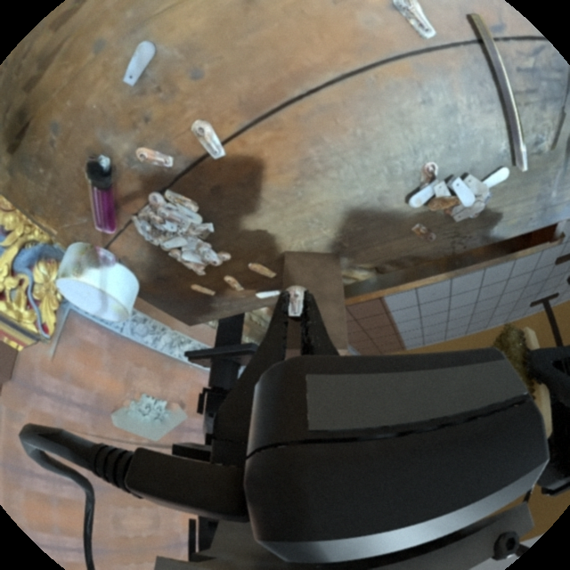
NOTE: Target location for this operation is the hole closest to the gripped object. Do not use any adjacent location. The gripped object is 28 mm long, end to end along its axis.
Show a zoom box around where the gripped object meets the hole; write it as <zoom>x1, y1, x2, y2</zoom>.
<zoom>240, 260, 340, 360</zoom>
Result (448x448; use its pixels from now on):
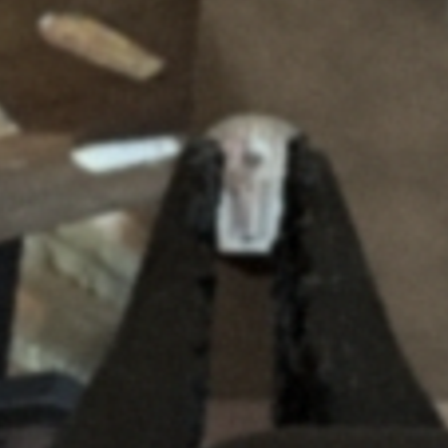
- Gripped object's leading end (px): (244, 248)
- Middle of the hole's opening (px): (258, 263)
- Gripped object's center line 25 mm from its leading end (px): (253, 135)
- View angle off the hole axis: 25 deg
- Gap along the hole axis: 0.024 m
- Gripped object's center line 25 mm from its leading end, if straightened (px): (254, 156)
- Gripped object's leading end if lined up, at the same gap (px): (268, 190)

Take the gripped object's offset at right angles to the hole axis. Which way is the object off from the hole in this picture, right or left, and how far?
Left, 2 mm

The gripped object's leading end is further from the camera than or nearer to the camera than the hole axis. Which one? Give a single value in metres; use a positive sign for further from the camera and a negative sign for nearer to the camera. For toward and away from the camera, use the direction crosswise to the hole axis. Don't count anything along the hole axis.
-0.009

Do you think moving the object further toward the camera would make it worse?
Yes

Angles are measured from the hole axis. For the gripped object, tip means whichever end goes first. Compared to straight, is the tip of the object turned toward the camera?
Yes

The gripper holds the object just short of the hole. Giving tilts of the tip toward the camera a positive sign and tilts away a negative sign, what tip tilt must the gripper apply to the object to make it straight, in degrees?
-7°

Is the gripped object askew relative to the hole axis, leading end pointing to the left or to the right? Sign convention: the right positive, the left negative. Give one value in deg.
+1
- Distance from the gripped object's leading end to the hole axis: 0.010 m
